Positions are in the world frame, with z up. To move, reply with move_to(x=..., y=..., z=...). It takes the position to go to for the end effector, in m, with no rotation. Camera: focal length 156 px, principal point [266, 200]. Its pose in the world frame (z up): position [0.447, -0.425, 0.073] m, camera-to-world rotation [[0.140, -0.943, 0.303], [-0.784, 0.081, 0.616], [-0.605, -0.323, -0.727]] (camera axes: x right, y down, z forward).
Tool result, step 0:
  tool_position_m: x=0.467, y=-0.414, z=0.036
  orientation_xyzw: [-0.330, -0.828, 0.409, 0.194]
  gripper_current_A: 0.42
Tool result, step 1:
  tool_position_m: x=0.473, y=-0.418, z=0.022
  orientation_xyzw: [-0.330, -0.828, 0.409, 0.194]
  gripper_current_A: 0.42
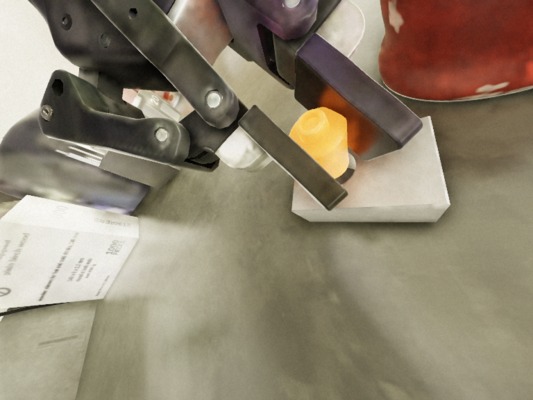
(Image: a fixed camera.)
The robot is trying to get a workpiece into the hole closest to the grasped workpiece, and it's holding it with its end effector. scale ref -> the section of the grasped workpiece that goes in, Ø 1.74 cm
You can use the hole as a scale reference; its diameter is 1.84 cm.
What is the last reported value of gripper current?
0.42 A
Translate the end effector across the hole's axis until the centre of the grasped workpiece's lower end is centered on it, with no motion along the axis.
move_to(x=0.473, y=-0.418, z=0.022)
